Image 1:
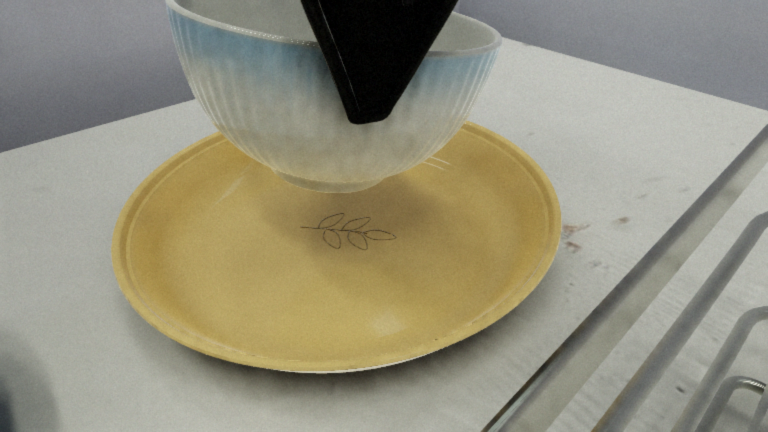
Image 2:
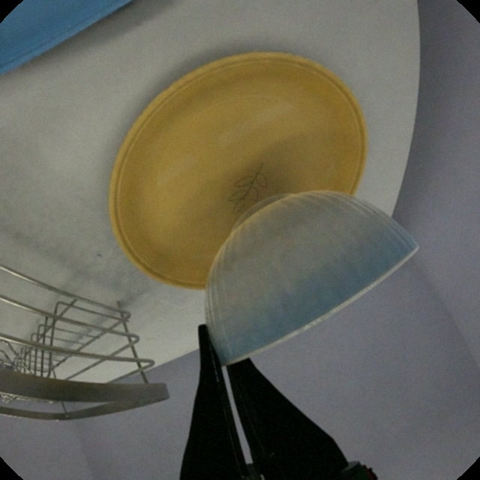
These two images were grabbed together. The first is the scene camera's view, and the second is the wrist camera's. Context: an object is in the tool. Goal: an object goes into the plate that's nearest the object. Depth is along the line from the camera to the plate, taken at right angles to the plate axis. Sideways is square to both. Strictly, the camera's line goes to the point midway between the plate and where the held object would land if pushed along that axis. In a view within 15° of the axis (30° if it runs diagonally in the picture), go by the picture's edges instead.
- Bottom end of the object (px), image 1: x=328, y=166
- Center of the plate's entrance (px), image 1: x=340, y=191
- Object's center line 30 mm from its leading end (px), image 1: x=334, y=98
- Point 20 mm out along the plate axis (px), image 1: x=336, y=153
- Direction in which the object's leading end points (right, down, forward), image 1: [-0.13, 0.85, 0.50]
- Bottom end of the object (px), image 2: x=267, y=221
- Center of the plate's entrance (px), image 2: x=263, y=206
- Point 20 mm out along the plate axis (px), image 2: x=277, y=226
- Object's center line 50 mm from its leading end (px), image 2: x=310, y=293
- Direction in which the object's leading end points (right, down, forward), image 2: [-0.42, -0.79, 0.44]
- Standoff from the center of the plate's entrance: 18 mm
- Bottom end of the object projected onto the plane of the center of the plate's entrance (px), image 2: x=254, y=203
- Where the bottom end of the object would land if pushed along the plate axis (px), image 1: x=332, y=201
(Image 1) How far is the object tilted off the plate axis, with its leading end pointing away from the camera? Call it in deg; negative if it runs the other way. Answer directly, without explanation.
-4.3
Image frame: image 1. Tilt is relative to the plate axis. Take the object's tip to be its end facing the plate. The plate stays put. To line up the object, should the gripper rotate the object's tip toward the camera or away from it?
Rotate the tip 4.3° away from the camera.
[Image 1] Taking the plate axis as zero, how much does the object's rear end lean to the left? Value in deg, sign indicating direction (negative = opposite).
-9.6
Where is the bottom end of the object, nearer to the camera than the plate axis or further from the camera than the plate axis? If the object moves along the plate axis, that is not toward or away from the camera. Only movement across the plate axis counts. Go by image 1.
Nearer
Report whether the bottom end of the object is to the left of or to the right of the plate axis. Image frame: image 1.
Left
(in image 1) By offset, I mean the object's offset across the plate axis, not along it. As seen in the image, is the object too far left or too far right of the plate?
Too far left
